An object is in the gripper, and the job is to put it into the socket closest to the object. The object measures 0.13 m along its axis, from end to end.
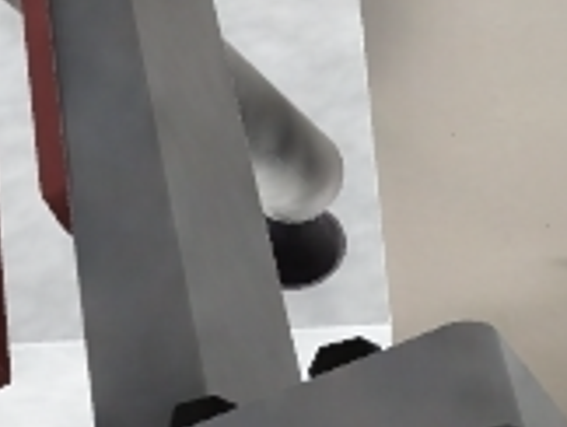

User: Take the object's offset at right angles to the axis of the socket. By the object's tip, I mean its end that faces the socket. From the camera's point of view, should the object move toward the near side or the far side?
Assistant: Toward the far side.

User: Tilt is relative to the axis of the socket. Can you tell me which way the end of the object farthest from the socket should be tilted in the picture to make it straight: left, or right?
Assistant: Right

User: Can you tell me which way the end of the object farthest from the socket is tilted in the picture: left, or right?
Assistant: Left

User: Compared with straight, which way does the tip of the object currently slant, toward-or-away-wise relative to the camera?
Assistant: Away from the camera

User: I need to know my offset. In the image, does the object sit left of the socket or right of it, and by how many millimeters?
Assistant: Right of it, 2 mm
